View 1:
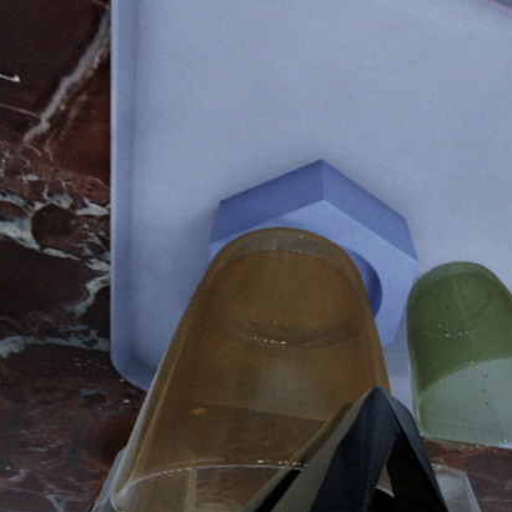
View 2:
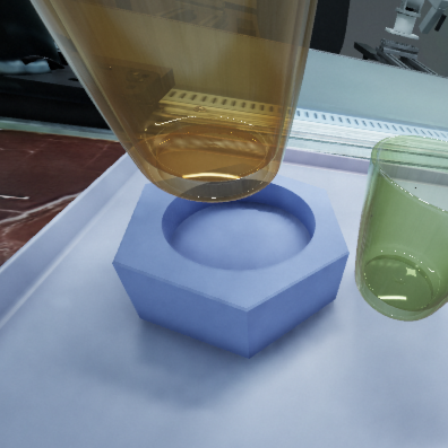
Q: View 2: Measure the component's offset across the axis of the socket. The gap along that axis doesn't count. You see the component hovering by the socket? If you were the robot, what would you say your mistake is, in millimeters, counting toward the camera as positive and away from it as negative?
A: -24.1 mm
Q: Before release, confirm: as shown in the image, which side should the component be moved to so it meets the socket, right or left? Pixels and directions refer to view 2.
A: Right
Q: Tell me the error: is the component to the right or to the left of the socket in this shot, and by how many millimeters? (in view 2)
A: To the left, 11.0 millimeters
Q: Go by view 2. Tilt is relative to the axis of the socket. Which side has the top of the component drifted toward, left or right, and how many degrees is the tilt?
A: Left, 2°
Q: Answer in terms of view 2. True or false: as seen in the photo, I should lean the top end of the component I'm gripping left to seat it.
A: False
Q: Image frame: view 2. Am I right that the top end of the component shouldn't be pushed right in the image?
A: No
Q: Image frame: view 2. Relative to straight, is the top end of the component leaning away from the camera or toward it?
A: It leans 7 degrees toward the camera.
